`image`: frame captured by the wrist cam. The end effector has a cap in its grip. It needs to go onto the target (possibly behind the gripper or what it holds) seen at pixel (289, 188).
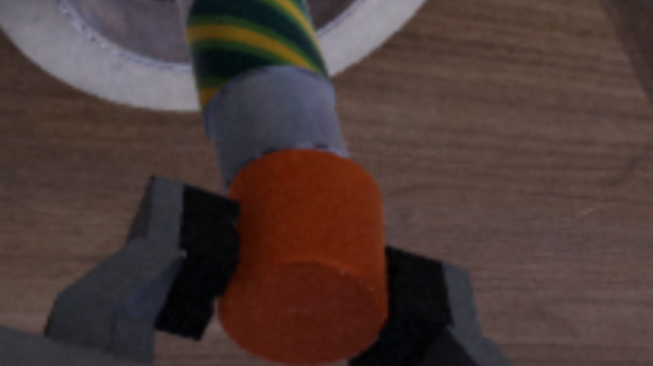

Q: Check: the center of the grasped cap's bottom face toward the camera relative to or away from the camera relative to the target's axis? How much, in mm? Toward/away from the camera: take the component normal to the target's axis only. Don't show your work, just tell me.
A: toward, 11 mm
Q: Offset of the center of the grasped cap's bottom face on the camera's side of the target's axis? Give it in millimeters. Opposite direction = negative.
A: 11
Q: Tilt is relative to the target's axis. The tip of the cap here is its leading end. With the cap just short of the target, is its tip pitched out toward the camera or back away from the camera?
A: Back away from the camera
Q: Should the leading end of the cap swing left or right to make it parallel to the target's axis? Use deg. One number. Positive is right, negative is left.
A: -11.7
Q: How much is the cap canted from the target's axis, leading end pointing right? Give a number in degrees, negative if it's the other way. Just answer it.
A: 11.7
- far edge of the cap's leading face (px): (314, 257)
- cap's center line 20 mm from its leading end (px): (301, 297)
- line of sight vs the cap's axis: 45.7°
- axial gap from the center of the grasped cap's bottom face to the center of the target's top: 13 mm
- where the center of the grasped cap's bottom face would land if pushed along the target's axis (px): (288, 148)
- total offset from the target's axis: 12 mm
